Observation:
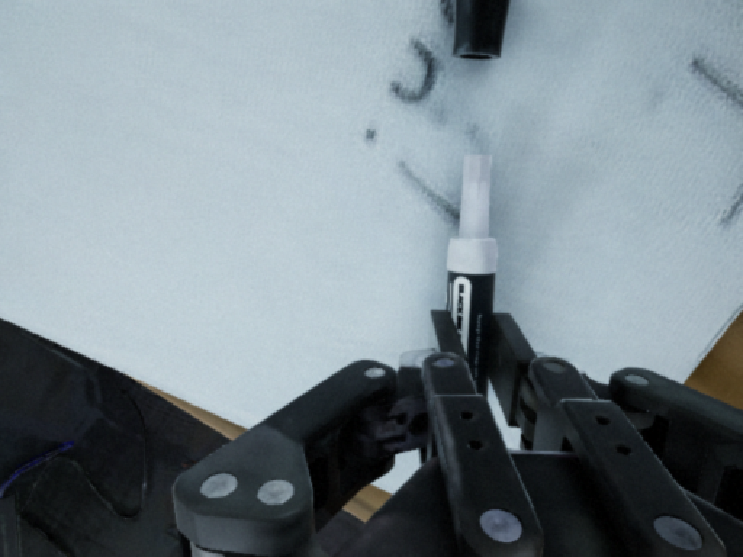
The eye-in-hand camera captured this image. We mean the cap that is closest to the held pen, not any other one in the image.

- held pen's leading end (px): (478, 155)
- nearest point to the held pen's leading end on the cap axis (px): (463, 154)
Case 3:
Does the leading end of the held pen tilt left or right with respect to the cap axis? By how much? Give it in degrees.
left, 4.2°
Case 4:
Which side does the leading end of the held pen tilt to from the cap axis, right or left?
left
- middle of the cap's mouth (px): (475, 56)
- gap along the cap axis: 30.3 mm
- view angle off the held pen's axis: 85.9°
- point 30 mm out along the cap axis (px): (464, 153)
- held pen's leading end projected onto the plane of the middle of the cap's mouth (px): (491, 56)
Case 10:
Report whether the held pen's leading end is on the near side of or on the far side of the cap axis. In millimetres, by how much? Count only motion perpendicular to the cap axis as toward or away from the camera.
Hard to tell from this view: somewhere between 5.0 mm to the near side and 8.0 mm to the far side. I'd look again from closer, or from another side.
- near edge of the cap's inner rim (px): (476, 54)
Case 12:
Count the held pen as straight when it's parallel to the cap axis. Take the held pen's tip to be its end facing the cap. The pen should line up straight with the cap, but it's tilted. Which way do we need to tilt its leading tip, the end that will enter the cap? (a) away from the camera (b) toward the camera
b
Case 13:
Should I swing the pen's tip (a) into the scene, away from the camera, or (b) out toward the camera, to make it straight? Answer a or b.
b
